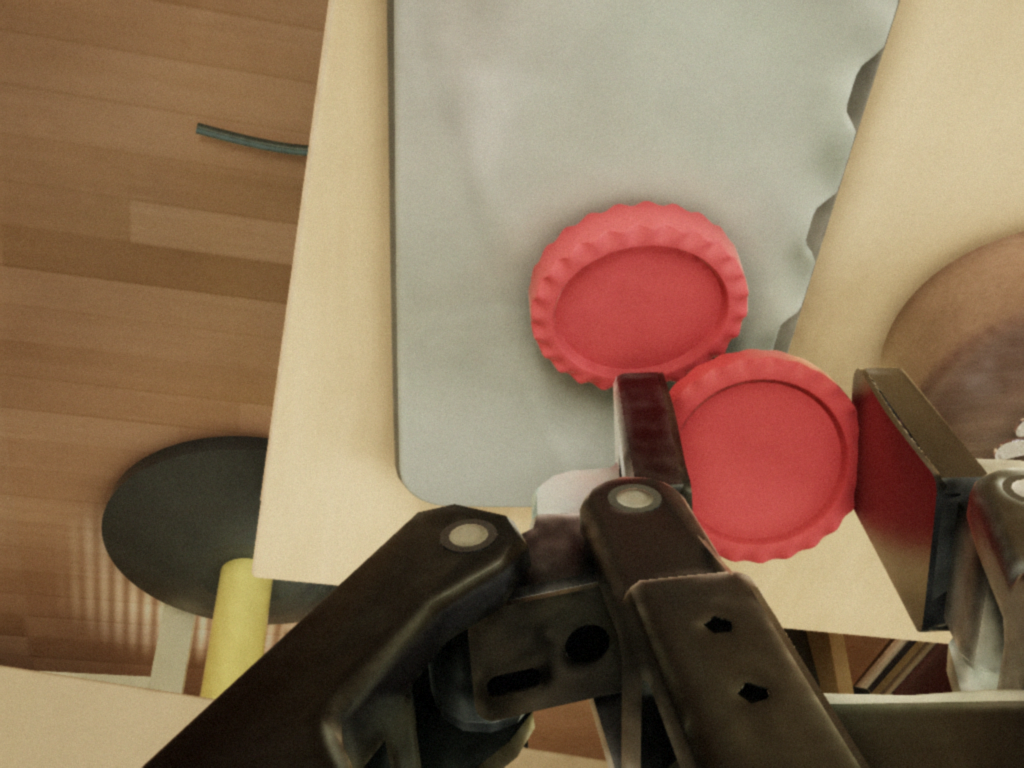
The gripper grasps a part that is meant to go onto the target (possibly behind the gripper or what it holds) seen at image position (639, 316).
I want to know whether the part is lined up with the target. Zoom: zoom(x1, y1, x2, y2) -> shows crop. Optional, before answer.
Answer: zoom(350, 30, 930, 610)
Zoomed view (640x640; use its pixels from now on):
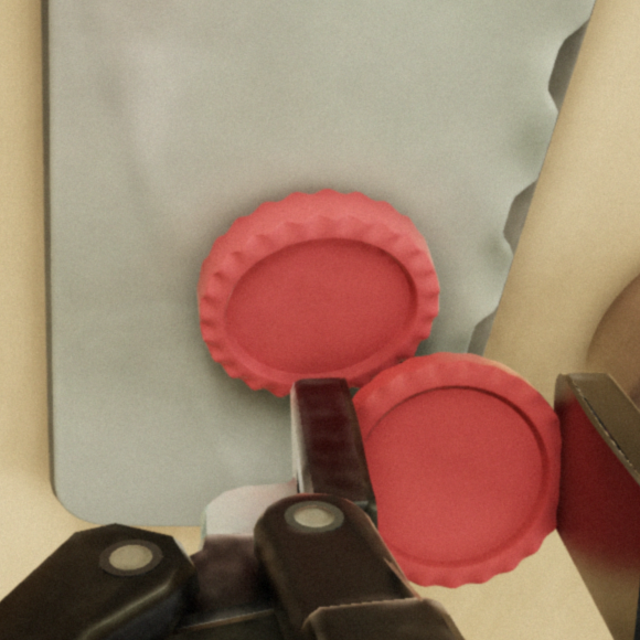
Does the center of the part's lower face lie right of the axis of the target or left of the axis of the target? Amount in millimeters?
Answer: Right, 11.5 mm
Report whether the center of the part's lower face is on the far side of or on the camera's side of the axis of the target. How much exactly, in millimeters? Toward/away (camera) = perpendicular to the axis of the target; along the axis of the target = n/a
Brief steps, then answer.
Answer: Leading end at x=443, y=463, target at x=319, y=316
Gap along the axis ≈ 10.5 mm
Pushed straight on, it lands at x=428, y=408
Its miss has a component of 114.7 px away from the camera
Scale that way ≈ 5.11 px/mm
Offset = 114.7 / 5.11 = 22.4 mm
Answer: Far side, 22.4 mm
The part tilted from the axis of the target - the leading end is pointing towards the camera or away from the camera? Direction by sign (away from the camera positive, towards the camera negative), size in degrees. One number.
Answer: 29
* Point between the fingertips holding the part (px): x=445, y=435
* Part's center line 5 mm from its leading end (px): x=449, y=475
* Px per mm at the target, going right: 7.6
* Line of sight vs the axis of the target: 43 degrees
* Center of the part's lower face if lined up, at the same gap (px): x=330, y=371
